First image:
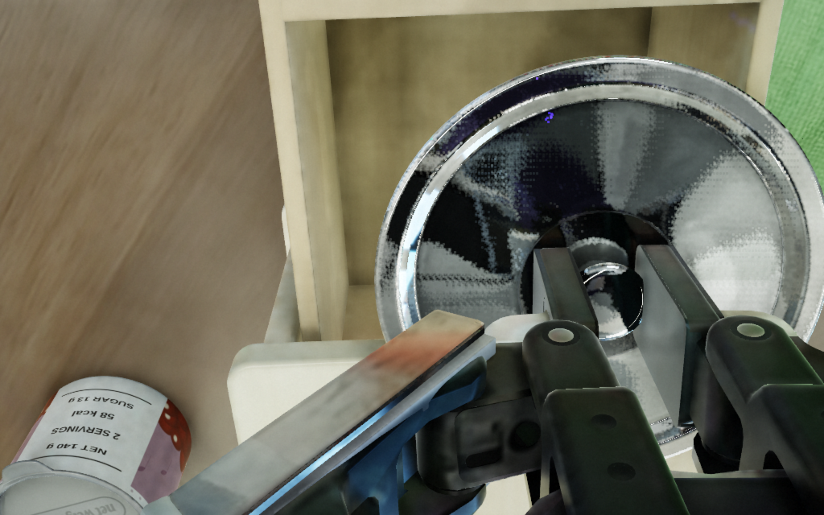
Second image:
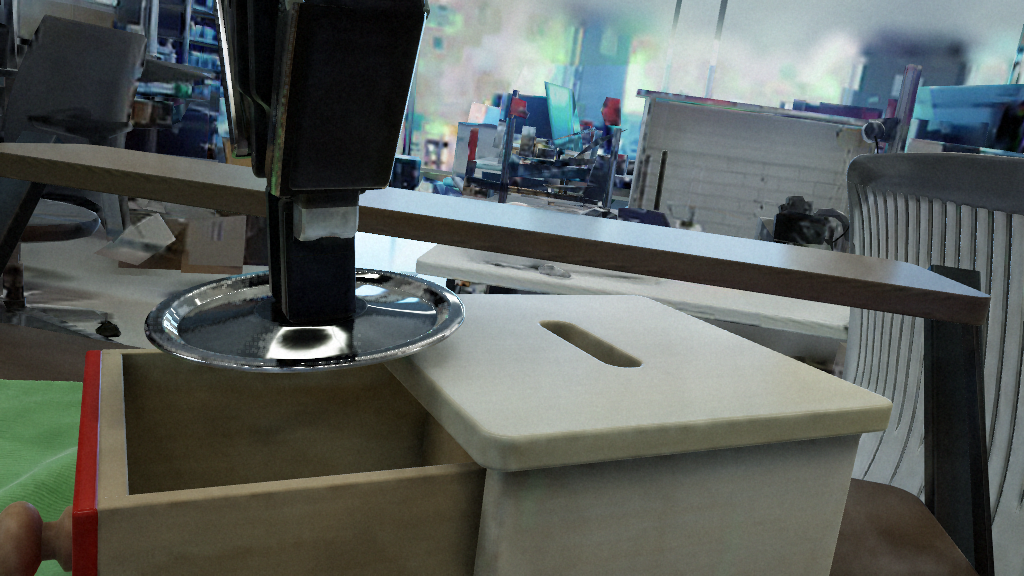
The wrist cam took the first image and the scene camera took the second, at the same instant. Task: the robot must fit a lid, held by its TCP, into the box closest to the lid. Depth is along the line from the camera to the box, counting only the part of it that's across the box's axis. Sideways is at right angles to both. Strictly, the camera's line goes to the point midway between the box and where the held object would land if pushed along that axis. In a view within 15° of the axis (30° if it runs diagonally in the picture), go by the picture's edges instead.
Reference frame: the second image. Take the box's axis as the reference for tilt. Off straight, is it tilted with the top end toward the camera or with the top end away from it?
Top toward
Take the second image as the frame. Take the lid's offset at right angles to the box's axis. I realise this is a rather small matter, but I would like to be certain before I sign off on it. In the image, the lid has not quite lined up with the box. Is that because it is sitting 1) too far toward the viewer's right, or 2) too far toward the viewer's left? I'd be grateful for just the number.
2
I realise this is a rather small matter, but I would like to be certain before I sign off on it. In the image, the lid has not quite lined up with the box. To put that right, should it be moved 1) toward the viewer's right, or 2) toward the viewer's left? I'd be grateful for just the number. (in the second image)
1
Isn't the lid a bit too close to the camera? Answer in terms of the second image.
No
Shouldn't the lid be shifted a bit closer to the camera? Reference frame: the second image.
Yes
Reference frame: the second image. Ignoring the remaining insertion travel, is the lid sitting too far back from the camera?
Yes.
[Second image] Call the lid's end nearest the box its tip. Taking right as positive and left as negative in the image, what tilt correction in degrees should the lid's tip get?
-6°
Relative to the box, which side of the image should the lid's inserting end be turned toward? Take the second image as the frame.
Left
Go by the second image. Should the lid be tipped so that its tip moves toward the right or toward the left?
Its tip should move toward the left.
